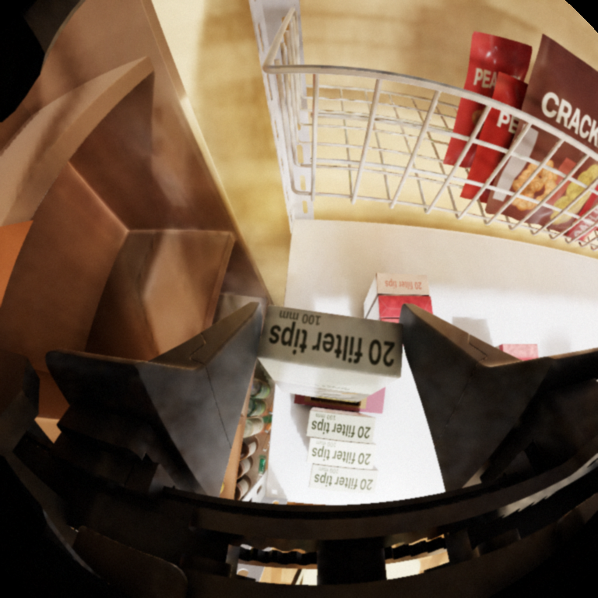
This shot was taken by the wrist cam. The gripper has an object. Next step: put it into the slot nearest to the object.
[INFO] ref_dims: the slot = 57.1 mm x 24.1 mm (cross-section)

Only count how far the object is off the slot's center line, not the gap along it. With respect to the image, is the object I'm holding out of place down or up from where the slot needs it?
up
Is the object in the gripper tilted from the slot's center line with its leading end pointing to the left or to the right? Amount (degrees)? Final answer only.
left, 2 deg
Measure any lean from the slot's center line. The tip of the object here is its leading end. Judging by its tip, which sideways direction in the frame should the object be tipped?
Right
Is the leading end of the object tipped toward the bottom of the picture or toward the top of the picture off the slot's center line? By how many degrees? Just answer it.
down, 5 deg
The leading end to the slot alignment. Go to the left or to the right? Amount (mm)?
right, 17.5 mm
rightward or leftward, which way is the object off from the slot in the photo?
leftward
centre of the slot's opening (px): [336, 392]
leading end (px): [321, 382]
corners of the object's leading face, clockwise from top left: [286, 362], [360, 373], [357, 403], [281, 391]
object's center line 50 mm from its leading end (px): [325, 368]
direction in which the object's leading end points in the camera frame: [0.03, 0.45, 0.89]
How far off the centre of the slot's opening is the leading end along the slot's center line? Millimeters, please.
Can't tell exactly when looking along the axis: probably 91 to 124 mm. A look from the side would help.
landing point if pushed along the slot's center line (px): [320, 389]
